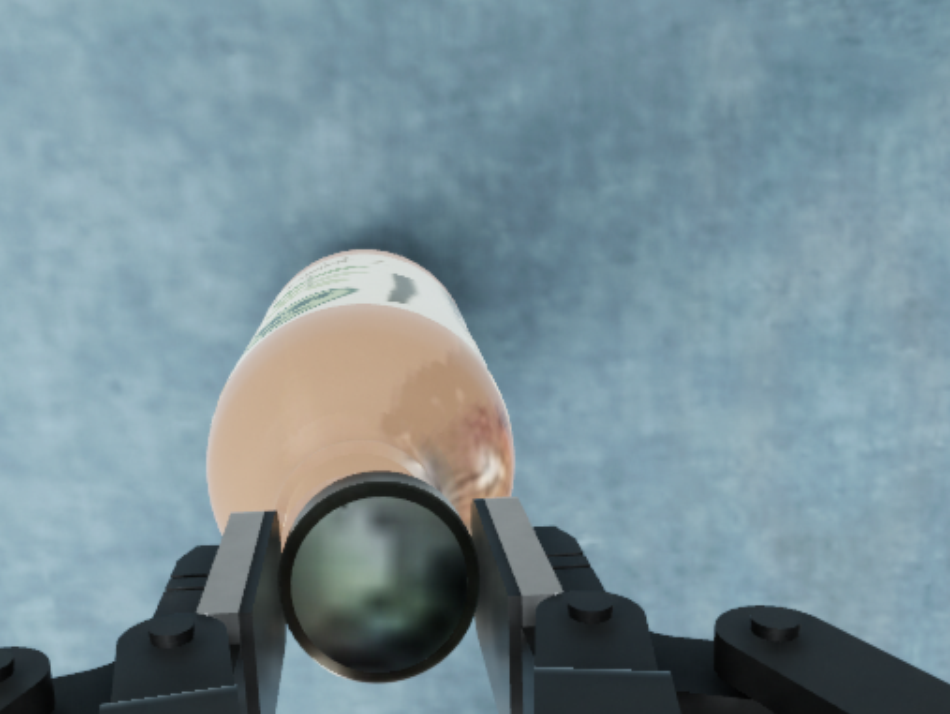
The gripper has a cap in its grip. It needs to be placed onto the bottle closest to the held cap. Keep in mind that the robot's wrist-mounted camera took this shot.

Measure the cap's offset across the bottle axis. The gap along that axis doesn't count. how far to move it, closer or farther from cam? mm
farther, 0.7 mm

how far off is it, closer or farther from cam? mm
closer, 0.7 mm

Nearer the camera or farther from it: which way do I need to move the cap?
Farther from it.

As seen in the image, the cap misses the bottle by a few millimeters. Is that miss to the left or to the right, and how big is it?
To the right, 3.1 mm

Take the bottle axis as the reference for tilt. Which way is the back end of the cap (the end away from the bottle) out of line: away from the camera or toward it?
Toward it

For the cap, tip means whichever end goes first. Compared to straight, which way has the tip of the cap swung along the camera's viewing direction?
Away from the camera

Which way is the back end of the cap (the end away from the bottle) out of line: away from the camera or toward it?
Toward it
